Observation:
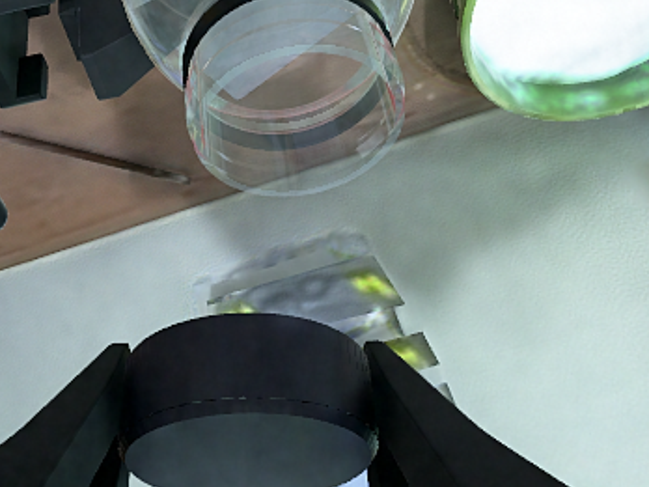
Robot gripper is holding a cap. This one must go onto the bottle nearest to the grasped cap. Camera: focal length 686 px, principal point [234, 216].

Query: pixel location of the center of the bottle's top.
[298, 130]

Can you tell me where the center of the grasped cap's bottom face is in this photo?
[246, 375]

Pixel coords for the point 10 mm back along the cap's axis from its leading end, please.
[247, 436]

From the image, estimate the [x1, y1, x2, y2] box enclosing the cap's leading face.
[123, 312, 369, 423]

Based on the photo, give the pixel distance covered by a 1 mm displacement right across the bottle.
5.9

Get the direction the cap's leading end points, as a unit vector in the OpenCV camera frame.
[-0.01, -0.78, 0.63]

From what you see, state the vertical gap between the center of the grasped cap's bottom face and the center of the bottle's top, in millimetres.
36 mm

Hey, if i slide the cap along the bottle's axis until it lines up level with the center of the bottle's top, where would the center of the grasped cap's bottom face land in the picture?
[229, 198]

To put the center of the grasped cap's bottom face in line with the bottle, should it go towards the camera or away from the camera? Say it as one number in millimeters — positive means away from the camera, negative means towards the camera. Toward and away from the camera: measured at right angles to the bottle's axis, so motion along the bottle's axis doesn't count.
-16

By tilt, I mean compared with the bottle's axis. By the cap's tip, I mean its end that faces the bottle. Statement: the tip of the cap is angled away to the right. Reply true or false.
true

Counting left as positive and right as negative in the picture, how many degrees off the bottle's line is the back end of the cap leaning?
4°

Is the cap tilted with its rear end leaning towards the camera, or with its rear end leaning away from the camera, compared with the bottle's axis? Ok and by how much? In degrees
Towards, 2°

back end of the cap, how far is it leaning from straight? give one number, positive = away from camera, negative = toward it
-2°
